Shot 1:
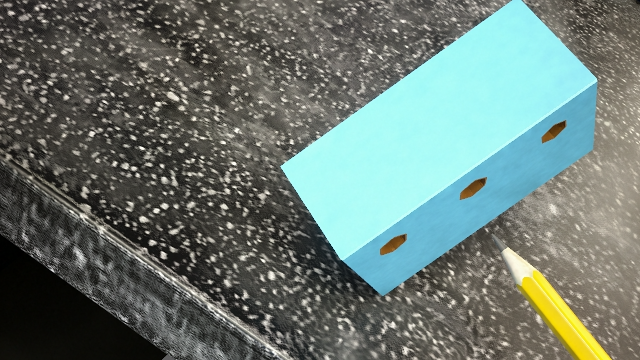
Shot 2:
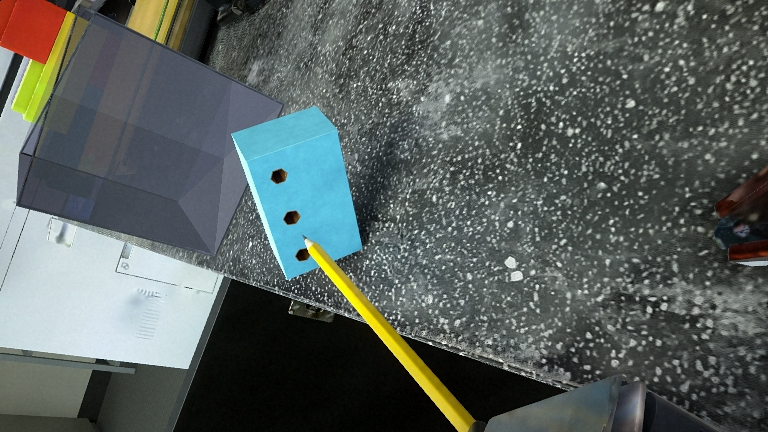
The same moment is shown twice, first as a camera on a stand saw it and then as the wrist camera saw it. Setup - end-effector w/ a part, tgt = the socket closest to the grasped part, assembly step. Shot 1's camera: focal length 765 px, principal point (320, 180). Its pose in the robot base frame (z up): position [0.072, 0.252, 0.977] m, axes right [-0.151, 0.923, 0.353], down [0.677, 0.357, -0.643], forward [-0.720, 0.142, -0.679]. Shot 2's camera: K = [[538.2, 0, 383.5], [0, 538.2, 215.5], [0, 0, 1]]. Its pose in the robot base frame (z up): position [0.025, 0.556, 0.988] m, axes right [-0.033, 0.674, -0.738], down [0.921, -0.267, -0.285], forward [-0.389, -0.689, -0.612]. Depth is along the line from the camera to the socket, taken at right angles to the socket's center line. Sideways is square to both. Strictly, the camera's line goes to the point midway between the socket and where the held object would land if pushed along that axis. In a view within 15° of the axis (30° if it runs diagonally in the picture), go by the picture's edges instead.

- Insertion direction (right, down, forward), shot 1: [-0.50, -0.74, 0.44]
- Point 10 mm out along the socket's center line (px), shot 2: (297, 227)
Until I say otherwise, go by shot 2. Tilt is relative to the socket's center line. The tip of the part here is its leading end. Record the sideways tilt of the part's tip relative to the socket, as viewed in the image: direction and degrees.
Left, 7°
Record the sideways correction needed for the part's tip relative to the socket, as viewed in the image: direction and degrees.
Right, 7°
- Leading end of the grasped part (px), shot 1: (491, 233)
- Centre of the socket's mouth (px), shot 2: (291, 217)
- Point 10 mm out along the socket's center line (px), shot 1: (494, 216)
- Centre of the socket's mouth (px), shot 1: (473, 188)
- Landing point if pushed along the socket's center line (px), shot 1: (463, 197)
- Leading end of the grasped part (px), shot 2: (302, 235)
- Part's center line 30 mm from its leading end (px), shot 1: (564, 324)
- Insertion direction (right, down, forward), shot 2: [-0.42, -0.51, 0.75]
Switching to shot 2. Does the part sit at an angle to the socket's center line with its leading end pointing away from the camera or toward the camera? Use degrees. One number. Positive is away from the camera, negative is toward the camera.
1
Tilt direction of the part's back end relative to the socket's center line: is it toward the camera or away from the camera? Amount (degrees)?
Toward, 1°
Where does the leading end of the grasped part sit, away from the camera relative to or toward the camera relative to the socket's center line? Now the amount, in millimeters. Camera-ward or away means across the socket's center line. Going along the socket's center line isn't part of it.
Away, 3.7 mm
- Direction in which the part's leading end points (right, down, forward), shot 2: [-0.52, -0.44, 0.73]
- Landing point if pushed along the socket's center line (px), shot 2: (294, 222)
